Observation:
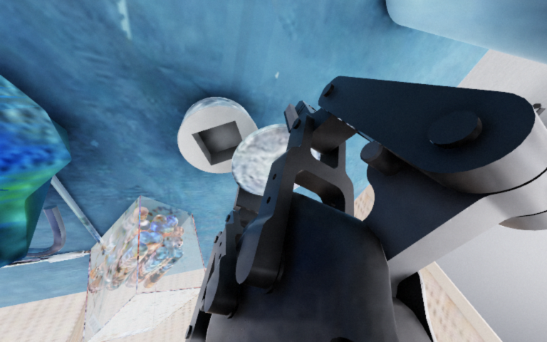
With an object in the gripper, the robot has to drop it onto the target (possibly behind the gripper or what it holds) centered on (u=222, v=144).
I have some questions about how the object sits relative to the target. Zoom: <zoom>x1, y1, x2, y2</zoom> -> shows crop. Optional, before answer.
<zoom>110, 0, 410, 300</zoom>
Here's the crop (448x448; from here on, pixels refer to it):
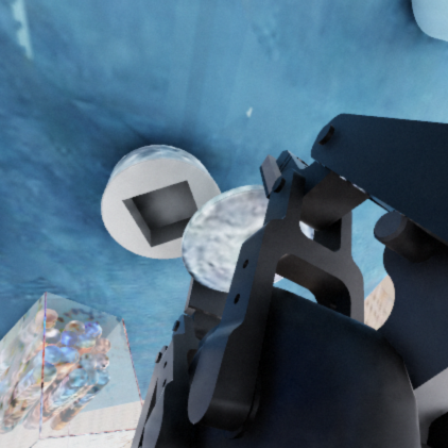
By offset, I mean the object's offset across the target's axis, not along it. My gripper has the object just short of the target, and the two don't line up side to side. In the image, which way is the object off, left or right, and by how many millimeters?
Right, 34.4 mm
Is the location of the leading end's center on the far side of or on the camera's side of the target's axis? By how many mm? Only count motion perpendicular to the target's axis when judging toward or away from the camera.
far side, 11.2 mm
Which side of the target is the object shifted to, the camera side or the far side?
The far side, 11.2 mm.
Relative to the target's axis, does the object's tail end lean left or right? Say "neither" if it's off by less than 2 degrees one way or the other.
left
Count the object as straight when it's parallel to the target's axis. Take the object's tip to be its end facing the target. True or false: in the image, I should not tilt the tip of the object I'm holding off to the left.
False
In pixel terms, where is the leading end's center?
(248, 244)
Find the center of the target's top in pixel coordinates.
(167, 216)
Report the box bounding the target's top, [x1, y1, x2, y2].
[100, 158, 224, 259]
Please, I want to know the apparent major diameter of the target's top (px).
125 px
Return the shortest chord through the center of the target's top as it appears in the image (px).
102 px
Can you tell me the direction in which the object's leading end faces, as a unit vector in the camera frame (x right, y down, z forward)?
[-0.22, -0.68, 0.70]
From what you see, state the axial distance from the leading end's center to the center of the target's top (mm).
25.9 mm
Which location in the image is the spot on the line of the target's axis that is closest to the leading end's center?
(172, 249)
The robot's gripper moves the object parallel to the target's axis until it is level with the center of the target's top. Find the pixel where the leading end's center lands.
(234, 214)
